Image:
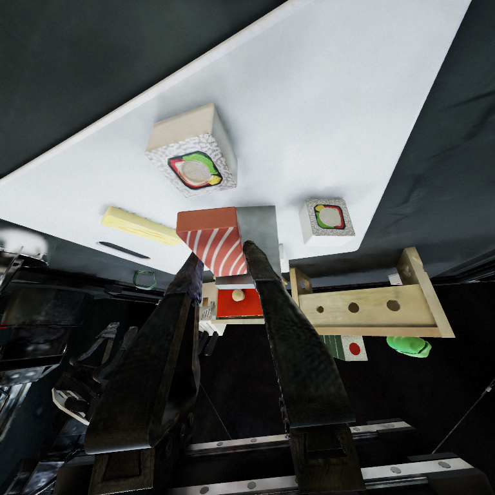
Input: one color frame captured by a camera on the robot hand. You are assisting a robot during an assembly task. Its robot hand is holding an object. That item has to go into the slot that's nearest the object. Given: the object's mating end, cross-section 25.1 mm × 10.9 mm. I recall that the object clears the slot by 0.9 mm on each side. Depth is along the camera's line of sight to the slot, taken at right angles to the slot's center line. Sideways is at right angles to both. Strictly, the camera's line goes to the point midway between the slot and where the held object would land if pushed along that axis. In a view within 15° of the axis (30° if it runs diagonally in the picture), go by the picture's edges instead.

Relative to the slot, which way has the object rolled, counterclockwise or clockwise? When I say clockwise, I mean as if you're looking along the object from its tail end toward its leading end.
counterclockwise
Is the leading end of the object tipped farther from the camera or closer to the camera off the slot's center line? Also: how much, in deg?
1° farther
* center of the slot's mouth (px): (243, 268)
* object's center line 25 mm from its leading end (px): (226, 258)
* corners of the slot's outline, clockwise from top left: (226, 261), (259, 260), (259, 275), (226, 276)
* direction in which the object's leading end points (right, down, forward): [0.05, 0.39, 0.92]
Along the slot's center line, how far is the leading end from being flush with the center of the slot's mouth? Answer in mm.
Hard to tell at this size: probably 0 to 15 mm. A closer look would settle it.
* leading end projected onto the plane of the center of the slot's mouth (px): (231, 269)
